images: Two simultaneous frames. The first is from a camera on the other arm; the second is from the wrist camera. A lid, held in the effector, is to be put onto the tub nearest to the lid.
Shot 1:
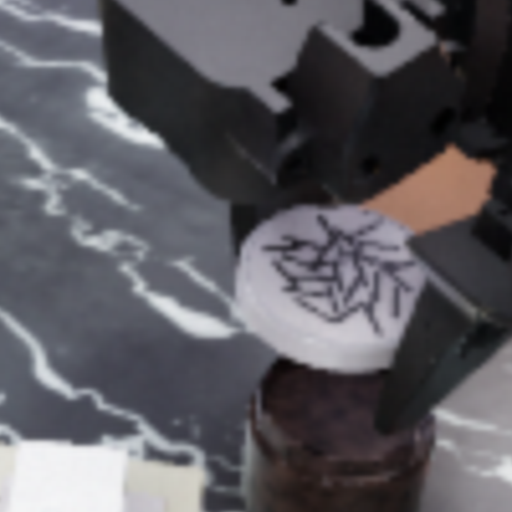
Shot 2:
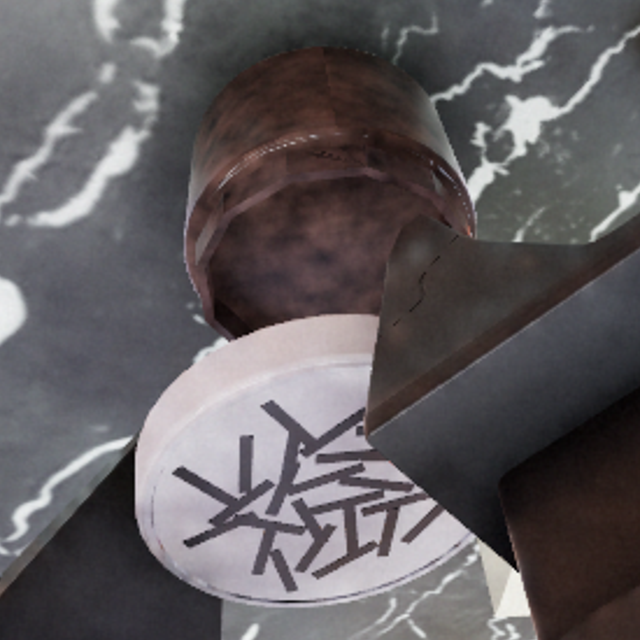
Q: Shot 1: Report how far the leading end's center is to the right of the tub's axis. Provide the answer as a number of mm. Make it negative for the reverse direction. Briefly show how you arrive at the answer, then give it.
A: Leading end at (338, 298), tub at (345, 399)
Gap along the axis ≈ 27.3 mm
Pushed straight on, it lands at (326, 385)
Its miss has a component of 21.0 px to the left
Scale that way ≈ 4.2 px/mm
Offset = 21.0 / 4.2 = 5.0 mm
Answer: -5.0
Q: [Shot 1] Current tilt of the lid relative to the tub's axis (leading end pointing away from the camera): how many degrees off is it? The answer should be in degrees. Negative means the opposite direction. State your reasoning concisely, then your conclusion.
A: If it were straight, the lid would be seen about 50° from end-on
It's seen about 47° from end-on
Its tail end leans 50 - 47 = 3° nearer to the camera, so its leading end points further from the camera
Answer: +3
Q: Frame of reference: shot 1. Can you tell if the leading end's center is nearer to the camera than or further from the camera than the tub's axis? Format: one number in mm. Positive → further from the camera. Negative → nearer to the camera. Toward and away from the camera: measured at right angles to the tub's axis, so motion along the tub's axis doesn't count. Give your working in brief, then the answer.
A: Shot 1: leading end at (338, 298), tub at (345, 399)
Shot 2: leading end at (322, 448), tub at (336, 281)
Let g be the gap along the axis, d the offset away from shot 1's camera, and s the offset to the right in shot 1
s ≈ -5.0 mm
In shot 1 it looks 22.7 mm out along the axis: 0.74 g + 0.68 d = 22.7
In shot 2 it looks -5.0 mm across the axis (right is positive): -0.97 d + 0.23 s = -5.0
Solving: g = 27.0 mm, d = 4.0 mm
Answer: +4.0
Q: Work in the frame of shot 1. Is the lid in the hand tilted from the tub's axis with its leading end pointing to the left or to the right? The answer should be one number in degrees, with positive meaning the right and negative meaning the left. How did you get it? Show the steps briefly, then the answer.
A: Leading end at (338, 298)
10 mm back along its center line: (345, 266)
If it were straight, that would be at (343, 264)
The difference has a component of 1.8 px to the right
At about 4.42 px/mm, that's 1.8 / 4.42 = 0.4 mm
Its tail end leans asin(0.4 / 10) = 2° that way, so its leading end points to the left
Answer: -2
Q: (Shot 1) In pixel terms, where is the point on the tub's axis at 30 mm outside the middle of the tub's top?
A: (360, 303)
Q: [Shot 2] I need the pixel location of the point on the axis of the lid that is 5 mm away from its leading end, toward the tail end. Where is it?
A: (327, 479)
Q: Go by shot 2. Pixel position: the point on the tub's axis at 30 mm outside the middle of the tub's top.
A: (359, 440)
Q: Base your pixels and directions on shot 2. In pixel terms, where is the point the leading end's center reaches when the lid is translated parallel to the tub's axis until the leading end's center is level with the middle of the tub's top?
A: (307, 305)
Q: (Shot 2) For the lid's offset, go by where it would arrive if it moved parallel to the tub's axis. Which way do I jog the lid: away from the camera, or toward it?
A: toward
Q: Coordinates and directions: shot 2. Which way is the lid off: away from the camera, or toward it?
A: away
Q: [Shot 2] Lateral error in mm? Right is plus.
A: -4.9 mm
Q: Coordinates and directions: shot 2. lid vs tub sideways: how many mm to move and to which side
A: 4.9 mm, right
